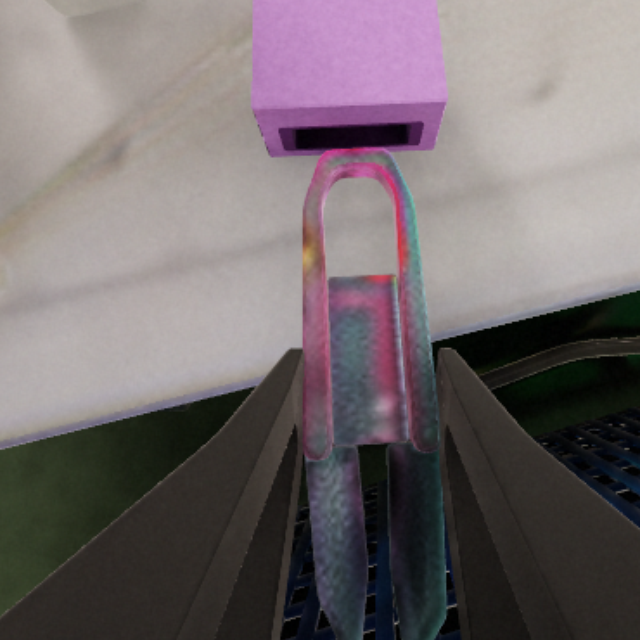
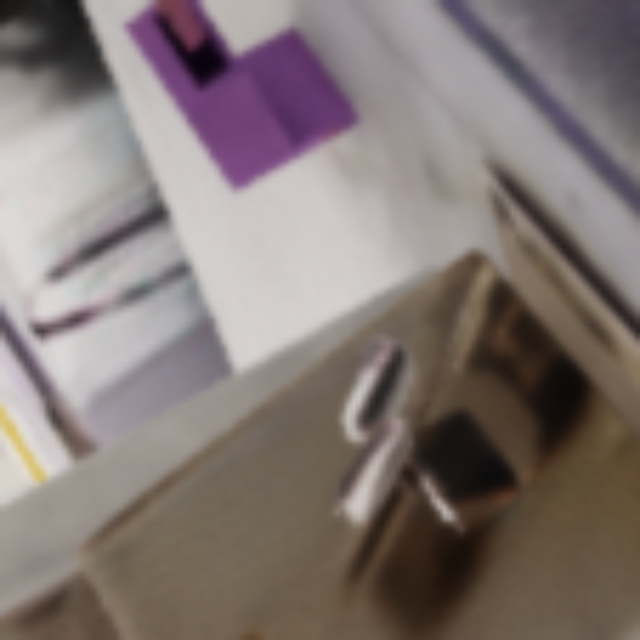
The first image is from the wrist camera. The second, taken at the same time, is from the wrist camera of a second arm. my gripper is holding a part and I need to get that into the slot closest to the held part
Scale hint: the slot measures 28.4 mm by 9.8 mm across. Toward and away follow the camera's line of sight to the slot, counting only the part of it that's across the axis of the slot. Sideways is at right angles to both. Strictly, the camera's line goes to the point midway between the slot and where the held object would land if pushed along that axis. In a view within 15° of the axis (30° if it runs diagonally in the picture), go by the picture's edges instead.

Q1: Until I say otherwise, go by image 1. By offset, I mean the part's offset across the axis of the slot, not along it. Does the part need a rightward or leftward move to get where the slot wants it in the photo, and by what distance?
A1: Leftward, 0.7 mm

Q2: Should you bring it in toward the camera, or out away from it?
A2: In toward the camera

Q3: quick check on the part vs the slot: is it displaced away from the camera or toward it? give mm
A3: away from the camera, 1.7 mm

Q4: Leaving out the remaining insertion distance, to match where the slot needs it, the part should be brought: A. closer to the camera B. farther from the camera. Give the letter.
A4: A
